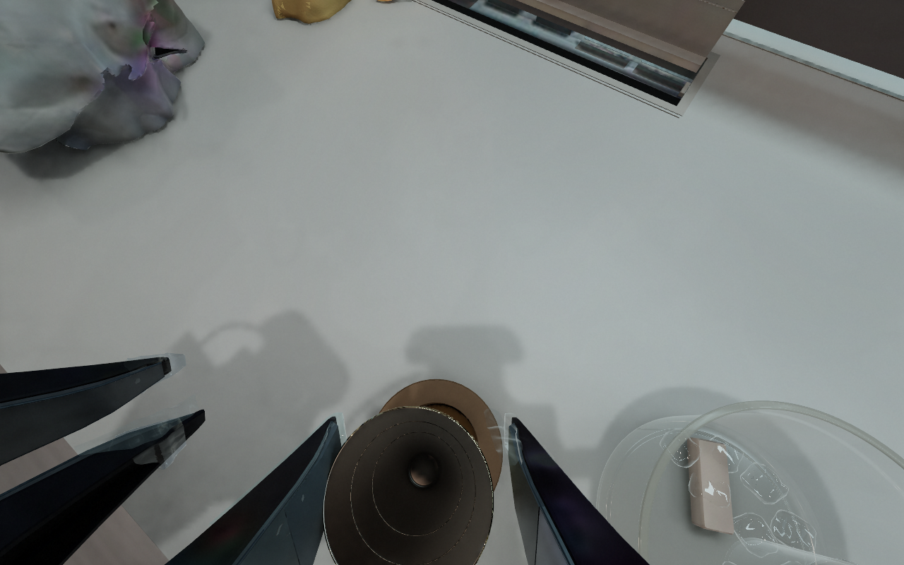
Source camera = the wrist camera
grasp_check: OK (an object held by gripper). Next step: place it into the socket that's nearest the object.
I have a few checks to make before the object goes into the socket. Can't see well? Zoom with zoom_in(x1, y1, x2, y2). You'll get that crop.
zoom_in(310, 375, 500, 565)
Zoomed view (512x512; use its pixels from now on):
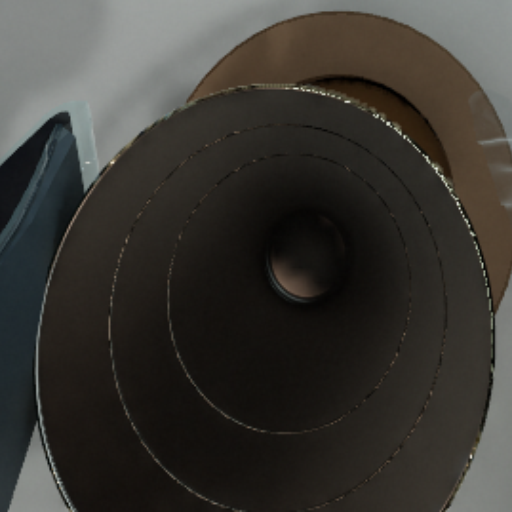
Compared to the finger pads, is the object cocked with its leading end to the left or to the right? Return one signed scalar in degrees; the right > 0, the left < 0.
0
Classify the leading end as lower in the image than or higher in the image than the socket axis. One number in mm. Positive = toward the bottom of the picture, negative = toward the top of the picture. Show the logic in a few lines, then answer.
Leading end at (337, 204), socket at (336, 200)
Gap along the axis ≈ 0.4 mm
Pushed straight in, it lands at (337, 204)
Its miss has a component of 4.2 px toward the bottom of the picture
Scale that way ≈ 4.99 px/mm
Offset = 4.2 / 4.99 = 0.8 mm
=> 0.8
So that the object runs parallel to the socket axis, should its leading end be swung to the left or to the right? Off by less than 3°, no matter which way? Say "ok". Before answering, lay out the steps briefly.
Leading end at (337, 204)
50 mm back along its center line: (321, 232)
If it were straight, that would be at (318, 233)
The difference has a component of 3.0 px to the right
At about 5.83 px/mm, that's 3.0 / 5.83 = 0.5 mm
Its tail end leans asin(0.5 / 50) = 1° that way, so its leading end points to the left
=> ok
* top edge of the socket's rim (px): (338, 74)
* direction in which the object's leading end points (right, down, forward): [0.01, 0.37, 0.93]
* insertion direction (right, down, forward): [0.02, 0.37, 0.93]
